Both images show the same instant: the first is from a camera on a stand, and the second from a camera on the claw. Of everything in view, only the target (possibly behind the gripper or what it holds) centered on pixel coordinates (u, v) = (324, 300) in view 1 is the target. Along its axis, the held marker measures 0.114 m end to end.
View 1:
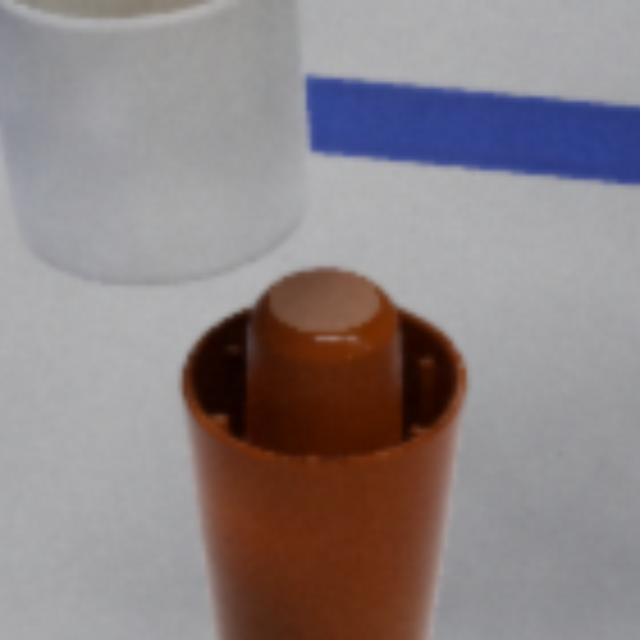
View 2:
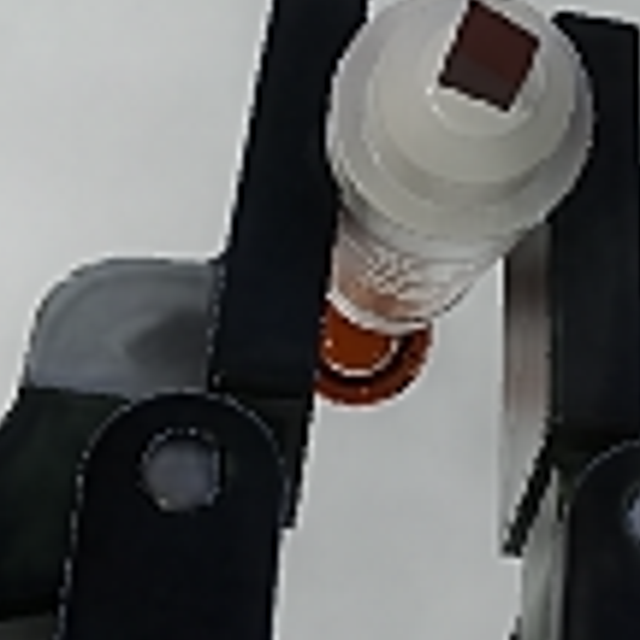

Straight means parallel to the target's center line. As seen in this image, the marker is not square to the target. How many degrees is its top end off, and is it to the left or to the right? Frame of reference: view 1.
3 degrees, to the left

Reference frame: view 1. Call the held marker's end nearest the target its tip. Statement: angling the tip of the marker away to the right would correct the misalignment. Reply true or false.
false

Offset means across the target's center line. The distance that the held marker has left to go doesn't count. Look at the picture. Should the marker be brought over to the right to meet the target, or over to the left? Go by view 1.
right

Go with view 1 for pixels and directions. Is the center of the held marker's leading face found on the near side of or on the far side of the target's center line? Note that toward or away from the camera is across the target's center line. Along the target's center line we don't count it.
far side

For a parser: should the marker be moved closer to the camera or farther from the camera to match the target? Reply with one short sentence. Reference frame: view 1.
It should be moved closer to the camera.
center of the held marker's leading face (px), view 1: (162, 205)
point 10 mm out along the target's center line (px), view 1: (325, 154)
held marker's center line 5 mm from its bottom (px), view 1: (154, 129)
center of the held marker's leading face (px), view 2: (392, 255)
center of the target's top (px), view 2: (356, 331)
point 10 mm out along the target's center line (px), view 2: (355, 331)
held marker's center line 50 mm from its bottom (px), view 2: (421, 198)
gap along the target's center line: 5.7 mm
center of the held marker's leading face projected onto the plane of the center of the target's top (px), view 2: (392, 257)
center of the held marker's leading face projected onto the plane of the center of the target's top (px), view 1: (166, 286)
